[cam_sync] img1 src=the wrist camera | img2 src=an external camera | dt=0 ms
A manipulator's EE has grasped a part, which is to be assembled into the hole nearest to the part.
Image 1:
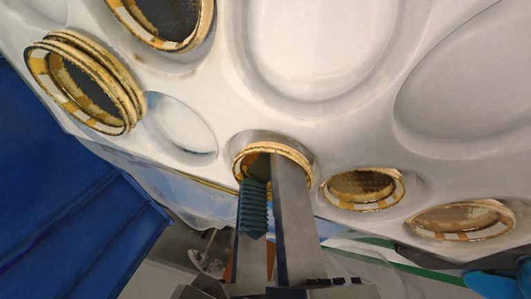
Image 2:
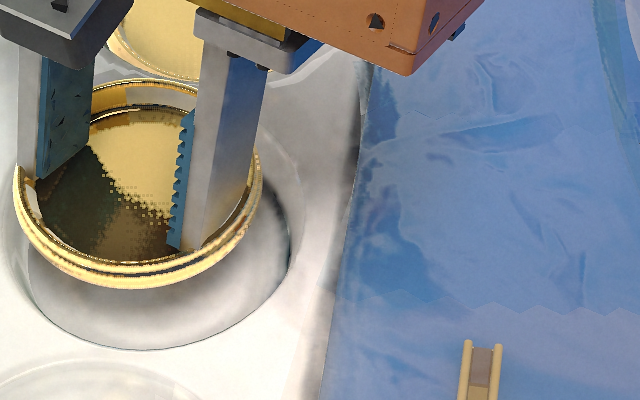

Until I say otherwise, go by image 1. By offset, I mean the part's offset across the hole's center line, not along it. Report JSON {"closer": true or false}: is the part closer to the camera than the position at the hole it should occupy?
{"closer": true}

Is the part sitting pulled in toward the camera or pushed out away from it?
Pulled in toward the camera, 3.7 mm.
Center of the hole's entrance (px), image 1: (268, 168)
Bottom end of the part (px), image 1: (272, 170)
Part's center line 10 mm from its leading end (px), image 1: (270, 179)
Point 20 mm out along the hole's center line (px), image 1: (262, 187)
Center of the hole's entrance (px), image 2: (151, 213)
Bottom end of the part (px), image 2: (139, 192)
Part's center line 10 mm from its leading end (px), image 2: (136, 169)
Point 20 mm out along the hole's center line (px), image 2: (146, 169)
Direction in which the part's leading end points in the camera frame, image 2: [0.00, 0.60, 0.80]
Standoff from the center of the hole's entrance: 3.8 mm
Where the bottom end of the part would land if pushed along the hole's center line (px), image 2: (140, 200)
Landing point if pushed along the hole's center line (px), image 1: (273, 167)
